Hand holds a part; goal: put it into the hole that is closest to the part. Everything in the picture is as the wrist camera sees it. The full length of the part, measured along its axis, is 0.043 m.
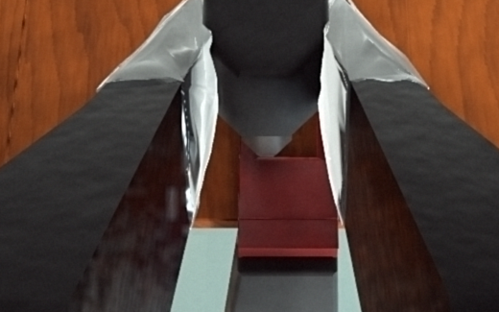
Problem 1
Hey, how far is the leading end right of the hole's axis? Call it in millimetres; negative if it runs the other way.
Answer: -3

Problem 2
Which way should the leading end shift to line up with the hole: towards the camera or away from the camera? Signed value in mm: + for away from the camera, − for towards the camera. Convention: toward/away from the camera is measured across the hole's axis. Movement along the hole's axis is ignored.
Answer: +11

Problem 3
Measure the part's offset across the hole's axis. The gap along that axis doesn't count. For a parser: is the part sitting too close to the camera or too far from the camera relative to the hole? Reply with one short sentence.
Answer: It is too close to the camera.

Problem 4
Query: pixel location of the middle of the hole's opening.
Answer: x=289, y=89

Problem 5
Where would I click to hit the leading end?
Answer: x=266, y=142

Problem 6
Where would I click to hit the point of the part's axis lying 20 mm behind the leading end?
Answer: x=266, y=89

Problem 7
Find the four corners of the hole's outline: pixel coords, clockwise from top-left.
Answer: x=260, y=25, x=318, y=25, x=320, y=157, x=257, y=157

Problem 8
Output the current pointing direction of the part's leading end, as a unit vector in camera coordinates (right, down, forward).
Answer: [-0.04, 0.52, 0.85]

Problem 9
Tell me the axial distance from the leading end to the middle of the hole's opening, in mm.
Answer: 2

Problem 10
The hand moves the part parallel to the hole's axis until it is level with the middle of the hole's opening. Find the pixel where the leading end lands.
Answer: x=266, y=147
